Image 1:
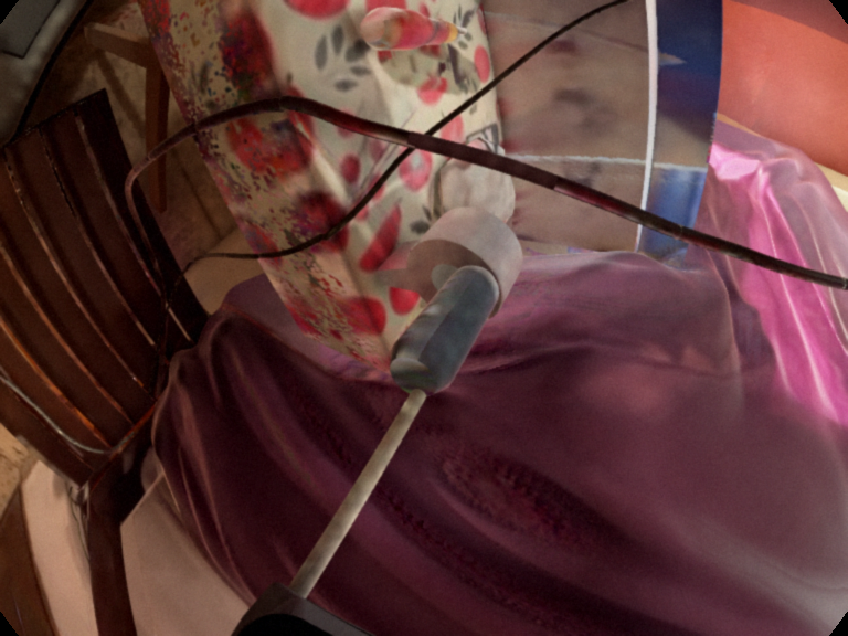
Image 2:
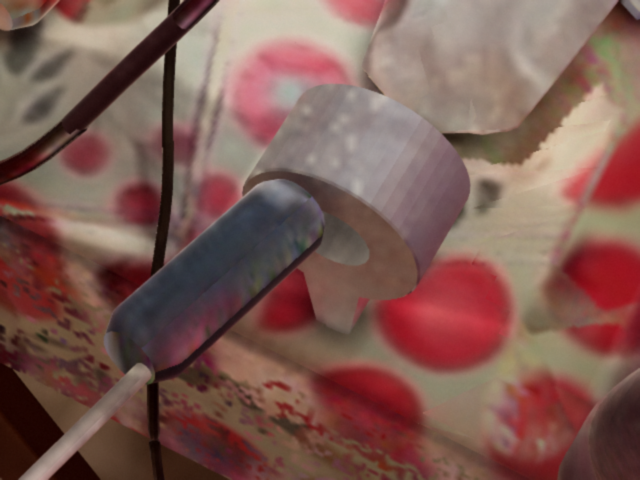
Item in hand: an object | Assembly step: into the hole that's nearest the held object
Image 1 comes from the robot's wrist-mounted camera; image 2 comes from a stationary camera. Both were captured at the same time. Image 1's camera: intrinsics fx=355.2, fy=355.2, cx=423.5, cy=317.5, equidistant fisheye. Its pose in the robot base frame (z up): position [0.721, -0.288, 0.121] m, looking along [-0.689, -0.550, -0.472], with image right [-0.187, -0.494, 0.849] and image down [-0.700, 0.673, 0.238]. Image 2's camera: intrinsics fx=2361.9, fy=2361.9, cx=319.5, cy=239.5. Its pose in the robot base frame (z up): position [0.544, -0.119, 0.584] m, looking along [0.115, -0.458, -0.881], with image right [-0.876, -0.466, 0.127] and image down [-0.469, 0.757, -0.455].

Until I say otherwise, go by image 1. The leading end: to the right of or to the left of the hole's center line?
right
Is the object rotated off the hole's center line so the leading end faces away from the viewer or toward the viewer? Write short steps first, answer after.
If it were straight, the object would be seen about 47° from end-on
It's seen about 33° from end-on
Its rear end leans 47 - 33 = 14° toward the viewer, so its leading end points away from the viewer
Answer: away
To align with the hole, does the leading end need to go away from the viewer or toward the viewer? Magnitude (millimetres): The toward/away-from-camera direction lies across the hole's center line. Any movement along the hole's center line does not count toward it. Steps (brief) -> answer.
Image 1: leading end at (478, 283), hole at (452, 284)
Image 2: leading end at (299, 206), hole at (329, 236)
Let g be the gap along the axis, d the offset away from image 1's camera, and s the offset to the right in image 1
s ≈ 9.7 mm
In image 1 it looks -6.8 mm out along the axis: 0.76 g + 0.65 d - 0.02 s = -6.8
In image 2 it looks -10.5 mm across the axis (right is positive): 0.91 d + 0.41 s = -10.5
Solving: g = 4.9 mm, d = -15.9 mm
Answer: 15.9 mm away
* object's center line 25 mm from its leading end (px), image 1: (458, 314)
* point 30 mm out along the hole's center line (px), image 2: (274, 327)
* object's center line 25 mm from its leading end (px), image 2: (236, 264)
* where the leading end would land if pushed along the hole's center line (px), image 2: (308, 191)
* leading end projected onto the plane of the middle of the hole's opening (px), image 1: (482, 277)
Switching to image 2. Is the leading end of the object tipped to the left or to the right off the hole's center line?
right
